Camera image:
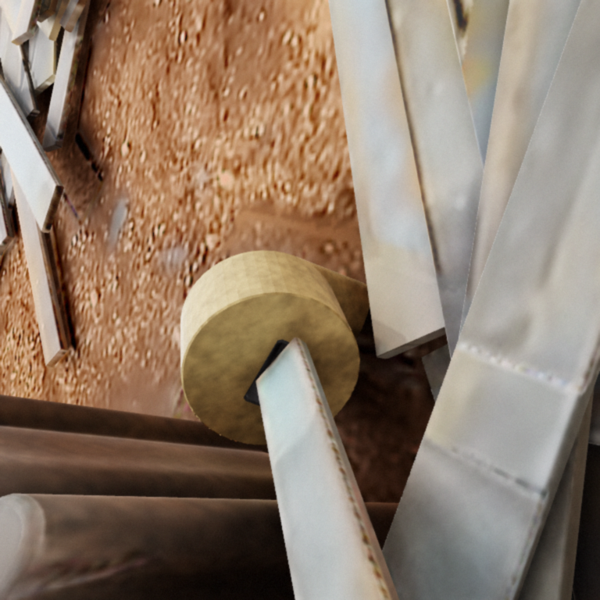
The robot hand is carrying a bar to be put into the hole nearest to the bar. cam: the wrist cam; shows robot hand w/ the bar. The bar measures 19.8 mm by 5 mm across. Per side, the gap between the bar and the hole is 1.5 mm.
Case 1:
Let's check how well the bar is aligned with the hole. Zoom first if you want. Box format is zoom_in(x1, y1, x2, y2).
zoom_in(170, 320, 420, 570)
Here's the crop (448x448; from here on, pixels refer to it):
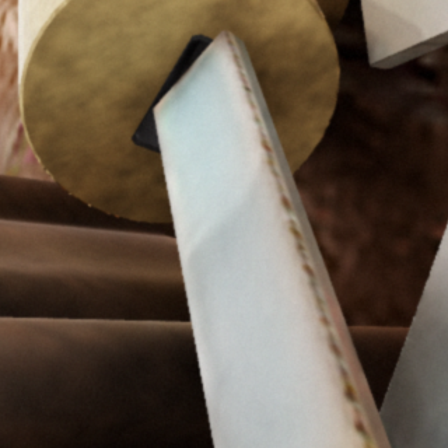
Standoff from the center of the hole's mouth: 4.3 mm
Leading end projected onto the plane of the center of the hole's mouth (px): (195, 64)
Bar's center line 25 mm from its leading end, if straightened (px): (220, 164)
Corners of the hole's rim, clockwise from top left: (193, 37), (234, 53), (172, 152), (133, 138)
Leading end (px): (198, 77)

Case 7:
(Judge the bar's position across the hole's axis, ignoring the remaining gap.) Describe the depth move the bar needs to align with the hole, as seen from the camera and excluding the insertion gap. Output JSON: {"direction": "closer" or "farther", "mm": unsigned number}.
{"direction": "farther", "mm": 5.8}

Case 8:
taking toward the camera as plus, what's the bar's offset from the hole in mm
+5.8 mm

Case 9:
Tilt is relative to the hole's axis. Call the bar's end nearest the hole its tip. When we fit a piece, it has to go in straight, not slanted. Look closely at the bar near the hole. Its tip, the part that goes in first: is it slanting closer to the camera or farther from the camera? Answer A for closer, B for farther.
B

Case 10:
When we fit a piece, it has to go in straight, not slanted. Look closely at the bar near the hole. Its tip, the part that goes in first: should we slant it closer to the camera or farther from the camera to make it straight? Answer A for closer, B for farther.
A
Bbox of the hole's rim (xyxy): [133, 37, 234, 152]

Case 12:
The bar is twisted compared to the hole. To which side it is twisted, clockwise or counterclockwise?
Clockwise

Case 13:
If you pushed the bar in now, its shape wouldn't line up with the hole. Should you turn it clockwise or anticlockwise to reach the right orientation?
Turn it anticlockwise.
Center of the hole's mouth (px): (183, 96)

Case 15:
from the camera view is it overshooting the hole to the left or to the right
to the right

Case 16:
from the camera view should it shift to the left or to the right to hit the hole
to the left
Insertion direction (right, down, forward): [-0.16, -0.45, 0.88]
